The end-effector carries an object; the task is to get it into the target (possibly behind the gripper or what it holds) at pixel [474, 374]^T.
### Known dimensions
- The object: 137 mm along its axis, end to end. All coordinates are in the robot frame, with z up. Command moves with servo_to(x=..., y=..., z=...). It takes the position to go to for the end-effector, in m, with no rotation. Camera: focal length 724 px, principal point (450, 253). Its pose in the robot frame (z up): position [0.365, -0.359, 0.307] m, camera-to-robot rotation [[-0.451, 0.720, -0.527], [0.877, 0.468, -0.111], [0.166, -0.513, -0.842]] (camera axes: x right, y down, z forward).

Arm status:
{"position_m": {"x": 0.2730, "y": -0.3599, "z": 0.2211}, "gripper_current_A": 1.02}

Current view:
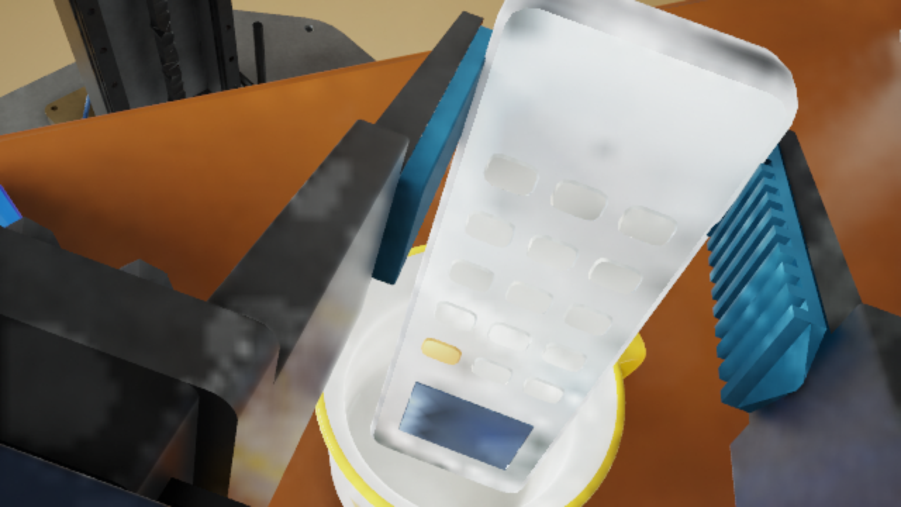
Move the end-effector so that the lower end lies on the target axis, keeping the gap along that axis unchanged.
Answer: servo_to(x=0.2403, y=-0.3634, z=0.2211)
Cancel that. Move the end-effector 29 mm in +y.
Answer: servo_to(x=0.2730, y=-0.3309, z=0.2211)
